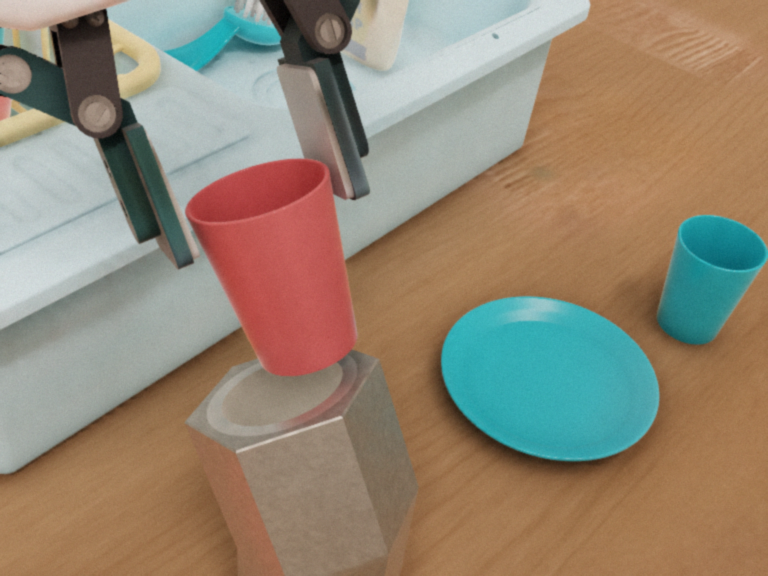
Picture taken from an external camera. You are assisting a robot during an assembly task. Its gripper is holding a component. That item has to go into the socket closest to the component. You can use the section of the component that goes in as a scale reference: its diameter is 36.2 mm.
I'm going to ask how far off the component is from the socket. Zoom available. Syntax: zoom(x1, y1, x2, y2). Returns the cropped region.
zoom(140, 150, 490, 500)
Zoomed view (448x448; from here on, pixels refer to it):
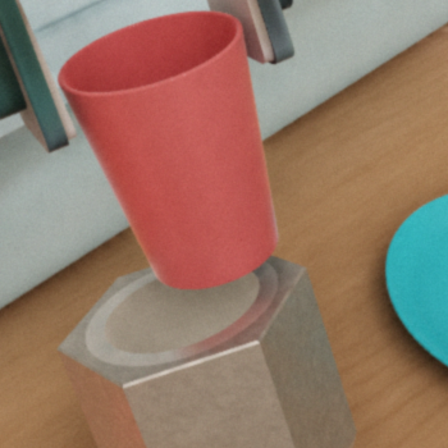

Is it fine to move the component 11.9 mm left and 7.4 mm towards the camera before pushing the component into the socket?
Not yet. Tilt the component's tail end 5 deg away from the camera, pivoting on its leading end. Then make that move, and slide it straight in.
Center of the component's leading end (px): [216, 251]
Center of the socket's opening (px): [181, 306]
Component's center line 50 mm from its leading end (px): [154, 63]
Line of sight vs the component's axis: 60 deg
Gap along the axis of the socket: 6.8 mm
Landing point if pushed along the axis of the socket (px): [224, 275]
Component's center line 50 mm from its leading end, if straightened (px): [150, 59]
